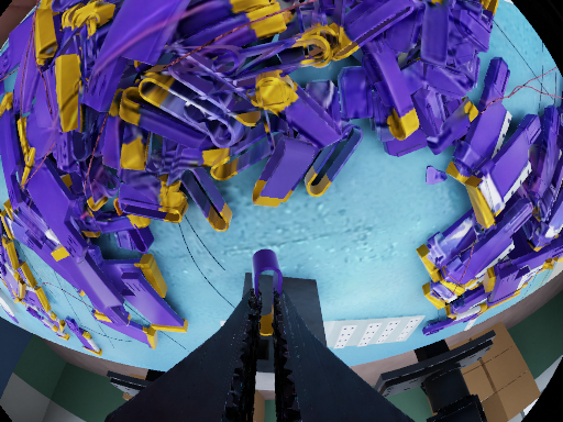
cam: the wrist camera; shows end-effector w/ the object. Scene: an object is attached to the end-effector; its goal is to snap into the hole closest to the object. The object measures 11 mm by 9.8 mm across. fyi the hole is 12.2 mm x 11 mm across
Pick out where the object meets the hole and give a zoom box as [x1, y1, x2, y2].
[200, 240, 350, 390]
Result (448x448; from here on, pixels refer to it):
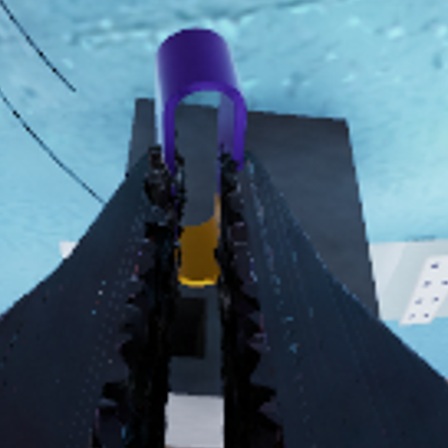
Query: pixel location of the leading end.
(197, 257)
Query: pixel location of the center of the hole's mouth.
(173, 325)
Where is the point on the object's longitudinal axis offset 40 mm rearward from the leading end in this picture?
(199, 53)
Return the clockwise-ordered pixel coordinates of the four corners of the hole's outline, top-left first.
(143, 292), (206, 298), (205, 358), (138, 352)
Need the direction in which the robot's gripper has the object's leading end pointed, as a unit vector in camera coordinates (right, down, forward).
[-0.05, 0.90, 0.43]
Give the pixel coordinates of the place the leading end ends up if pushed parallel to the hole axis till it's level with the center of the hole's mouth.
(183, 312)
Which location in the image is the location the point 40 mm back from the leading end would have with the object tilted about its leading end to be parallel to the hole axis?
(240, 71)
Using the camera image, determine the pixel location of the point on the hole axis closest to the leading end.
(185, 271)
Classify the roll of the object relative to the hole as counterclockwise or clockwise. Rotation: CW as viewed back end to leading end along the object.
Counterclockwise
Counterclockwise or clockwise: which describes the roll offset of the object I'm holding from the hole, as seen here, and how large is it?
Counterclockwise, 9°.
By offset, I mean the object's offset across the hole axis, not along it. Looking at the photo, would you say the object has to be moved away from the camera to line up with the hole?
No
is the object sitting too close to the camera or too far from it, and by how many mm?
too far from the camera, 3 mm
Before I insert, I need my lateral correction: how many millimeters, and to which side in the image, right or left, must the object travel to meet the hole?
1 mm, left
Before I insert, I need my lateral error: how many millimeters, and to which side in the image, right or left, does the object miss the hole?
1 mm, right
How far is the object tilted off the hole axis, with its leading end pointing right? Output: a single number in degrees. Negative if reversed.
7
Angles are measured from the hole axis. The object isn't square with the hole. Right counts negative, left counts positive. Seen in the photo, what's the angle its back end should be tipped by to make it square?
-7°
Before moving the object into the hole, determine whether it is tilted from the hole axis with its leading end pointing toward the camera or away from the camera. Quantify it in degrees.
Toward, 3°
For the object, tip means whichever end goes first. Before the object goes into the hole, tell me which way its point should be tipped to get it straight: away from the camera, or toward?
Away
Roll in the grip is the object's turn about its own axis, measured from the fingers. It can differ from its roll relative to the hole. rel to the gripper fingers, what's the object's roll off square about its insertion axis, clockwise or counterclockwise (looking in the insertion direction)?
counterclockwise
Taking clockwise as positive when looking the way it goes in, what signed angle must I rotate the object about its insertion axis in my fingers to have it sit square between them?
9°
